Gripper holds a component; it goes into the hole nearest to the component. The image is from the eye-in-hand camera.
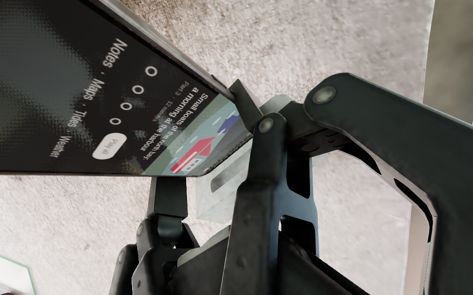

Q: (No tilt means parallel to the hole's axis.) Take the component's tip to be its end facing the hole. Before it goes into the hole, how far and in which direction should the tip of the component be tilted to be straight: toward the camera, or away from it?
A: 20° toward the camera
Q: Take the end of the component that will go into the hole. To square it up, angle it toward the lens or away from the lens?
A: Toward the lens
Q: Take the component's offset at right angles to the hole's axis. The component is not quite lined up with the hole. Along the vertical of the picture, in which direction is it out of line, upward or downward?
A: Upward
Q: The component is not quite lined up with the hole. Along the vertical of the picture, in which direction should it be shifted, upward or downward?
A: Downward
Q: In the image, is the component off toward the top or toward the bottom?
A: Top
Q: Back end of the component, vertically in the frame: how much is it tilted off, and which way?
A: 10°, down
